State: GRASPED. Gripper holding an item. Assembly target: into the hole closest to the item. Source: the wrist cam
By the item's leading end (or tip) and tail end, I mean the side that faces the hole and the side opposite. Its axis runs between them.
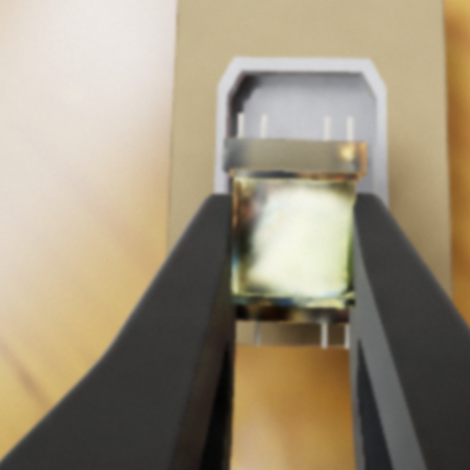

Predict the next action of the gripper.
Shift the item 5.1 mm up in the image. Then push it straight in.
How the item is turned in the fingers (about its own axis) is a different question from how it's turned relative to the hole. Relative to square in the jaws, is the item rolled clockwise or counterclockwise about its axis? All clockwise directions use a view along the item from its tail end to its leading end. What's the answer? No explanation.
Clockwise
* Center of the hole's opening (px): x=301, y=178
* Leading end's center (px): x=293, y=226
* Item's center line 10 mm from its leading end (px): x=293, y=233
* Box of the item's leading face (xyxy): [217, 113, 365, 345]
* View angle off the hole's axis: 0.8°
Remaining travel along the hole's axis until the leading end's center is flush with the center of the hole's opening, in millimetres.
Unclear when looking along the axis: about 13 to 28 mm. A look from the side would settle it.
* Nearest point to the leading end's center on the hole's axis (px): x=301, y=181
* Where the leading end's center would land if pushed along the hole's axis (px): x=294, y=215
